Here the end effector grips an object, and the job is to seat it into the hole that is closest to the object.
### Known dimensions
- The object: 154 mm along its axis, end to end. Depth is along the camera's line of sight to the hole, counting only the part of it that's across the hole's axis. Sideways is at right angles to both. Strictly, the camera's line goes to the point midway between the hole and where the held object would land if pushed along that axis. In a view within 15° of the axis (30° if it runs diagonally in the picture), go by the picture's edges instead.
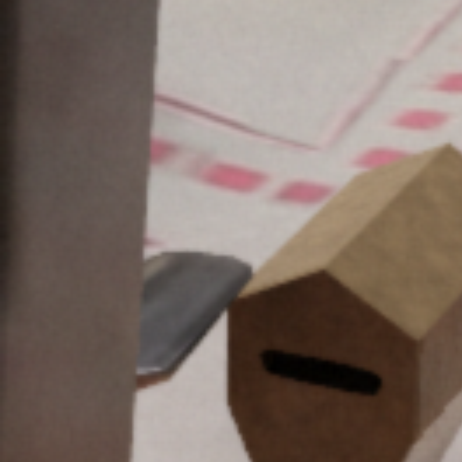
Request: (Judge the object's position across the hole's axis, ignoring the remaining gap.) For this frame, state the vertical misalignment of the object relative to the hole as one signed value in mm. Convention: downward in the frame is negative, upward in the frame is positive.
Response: +10.4 mm
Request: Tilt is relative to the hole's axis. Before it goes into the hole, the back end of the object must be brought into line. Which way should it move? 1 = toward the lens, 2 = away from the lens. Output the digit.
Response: 2
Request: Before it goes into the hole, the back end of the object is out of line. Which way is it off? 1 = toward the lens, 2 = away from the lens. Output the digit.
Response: 1
